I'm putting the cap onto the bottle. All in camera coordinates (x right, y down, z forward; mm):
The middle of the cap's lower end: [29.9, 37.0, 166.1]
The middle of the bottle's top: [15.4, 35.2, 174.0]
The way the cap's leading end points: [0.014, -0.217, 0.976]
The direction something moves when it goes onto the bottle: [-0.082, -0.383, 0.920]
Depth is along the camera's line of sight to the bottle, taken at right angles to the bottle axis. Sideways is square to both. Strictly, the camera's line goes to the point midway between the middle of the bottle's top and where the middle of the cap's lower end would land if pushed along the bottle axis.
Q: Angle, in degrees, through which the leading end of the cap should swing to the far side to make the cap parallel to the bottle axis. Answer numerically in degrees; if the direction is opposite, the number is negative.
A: -11.3

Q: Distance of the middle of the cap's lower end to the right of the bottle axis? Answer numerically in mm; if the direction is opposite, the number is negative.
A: 13

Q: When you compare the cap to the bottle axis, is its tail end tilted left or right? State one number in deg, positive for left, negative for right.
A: 1.8
